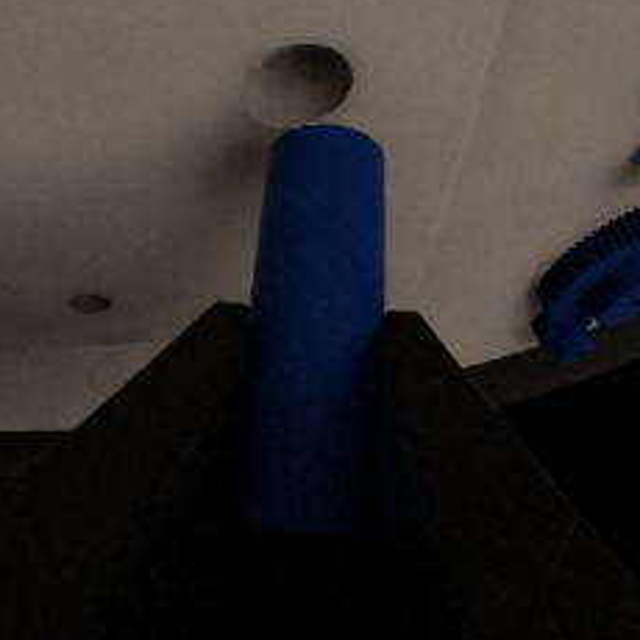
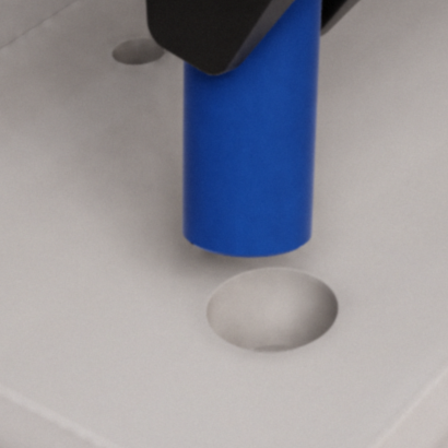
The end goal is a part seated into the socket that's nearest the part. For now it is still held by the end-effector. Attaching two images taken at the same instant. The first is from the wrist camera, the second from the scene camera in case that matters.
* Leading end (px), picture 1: (326, 156)
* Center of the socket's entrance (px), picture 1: (297, 88)
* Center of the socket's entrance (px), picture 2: (271, 307)
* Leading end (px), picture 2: (246, 234)
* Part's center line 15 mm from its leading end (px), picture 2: (249, 119)
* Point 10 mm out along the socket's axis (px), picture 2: (267, 246)
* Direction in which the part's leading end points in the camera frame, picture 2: [0.01, 0.94, 0.35]
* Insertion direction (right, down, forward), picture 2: [0.12, 0.80, 0.58]
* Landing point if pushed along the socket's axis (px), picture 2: (252, 309)
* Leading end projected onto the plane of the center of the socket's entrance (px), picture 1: (308, 96)
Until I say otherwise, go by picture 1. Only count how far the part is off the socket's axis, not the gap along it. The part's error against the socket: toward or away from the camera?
Away
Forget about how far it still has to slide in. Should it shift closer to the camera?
Yes
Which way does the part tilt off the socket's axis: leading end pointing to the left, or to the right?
Right
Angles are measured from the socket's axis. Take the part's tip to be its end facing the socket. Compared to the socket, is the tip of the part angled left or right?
Right.
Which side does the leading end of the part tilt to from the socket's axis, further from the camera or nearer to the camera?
Nearer
